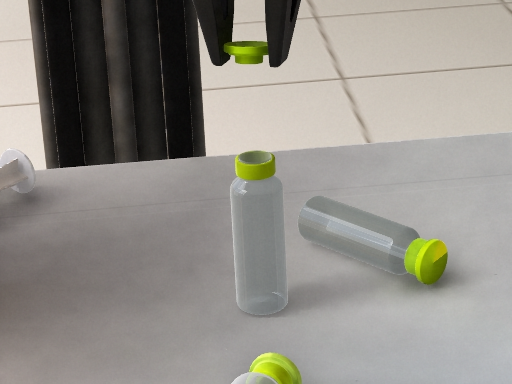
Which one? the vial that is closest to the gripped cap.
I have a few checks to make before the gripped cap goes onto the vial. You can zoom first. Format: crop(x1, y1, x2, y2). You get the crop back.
crop(170, 0, 360, 190)
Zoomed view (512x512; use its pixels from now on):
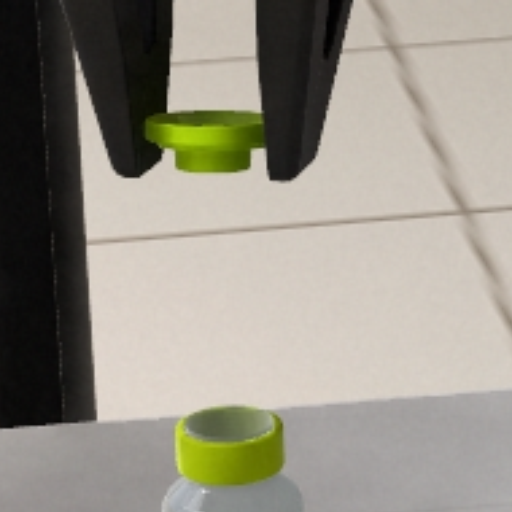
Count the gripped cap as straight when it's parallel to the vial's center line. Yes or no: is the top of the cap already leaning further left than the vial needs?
no
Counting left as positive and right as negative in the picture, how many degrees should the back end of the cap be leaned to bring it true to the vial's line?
2°
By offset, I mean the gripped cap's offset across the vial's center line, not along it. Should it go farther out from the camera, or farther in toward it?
Farther out from the camera, 3 mm.
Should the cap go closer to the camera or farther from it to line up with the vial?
Farther
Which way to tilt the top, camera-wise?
Toward the camera.
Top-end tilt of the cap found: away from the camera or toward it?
The top end is tilted 11° away from the camera.
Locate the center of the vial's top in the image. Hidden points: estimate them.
(229, 424)
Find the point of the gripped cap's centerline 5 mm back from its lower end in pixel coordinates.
(212, 129)
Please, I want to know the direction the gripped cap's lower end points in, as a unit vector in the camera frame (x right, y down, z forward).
[0.00, 0.98, 0.21]
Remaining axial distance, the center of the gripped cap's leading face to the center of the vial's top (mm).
36 mm
